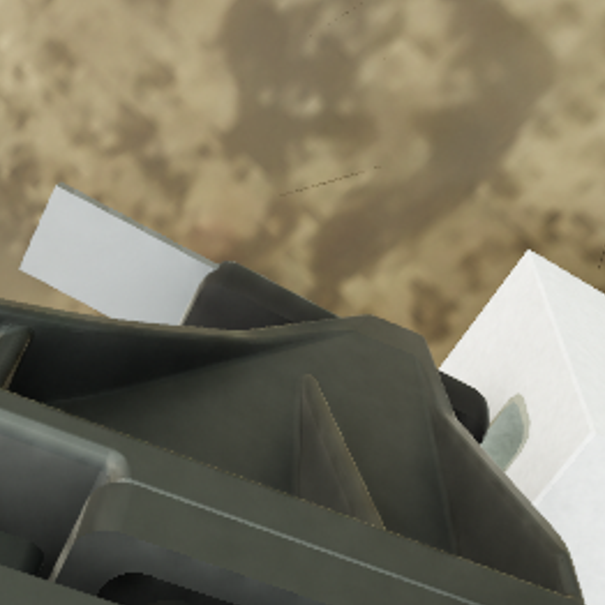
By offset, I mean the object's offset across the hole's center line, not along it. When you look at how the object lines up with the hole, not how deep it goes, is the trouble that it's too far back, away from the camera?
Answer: Yes
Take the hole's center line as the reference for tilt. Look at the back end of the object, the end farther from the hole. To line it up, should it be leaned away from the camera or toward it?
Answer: Toward it
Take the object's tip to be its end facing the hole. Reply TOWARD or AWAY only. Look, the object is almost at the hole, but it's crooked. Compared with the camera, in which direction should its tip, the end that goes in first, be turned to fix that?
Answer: AWAY
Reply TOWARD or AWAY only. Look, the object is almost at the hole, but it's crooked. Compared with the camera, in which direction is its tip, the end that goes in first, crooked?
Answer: TOWARD
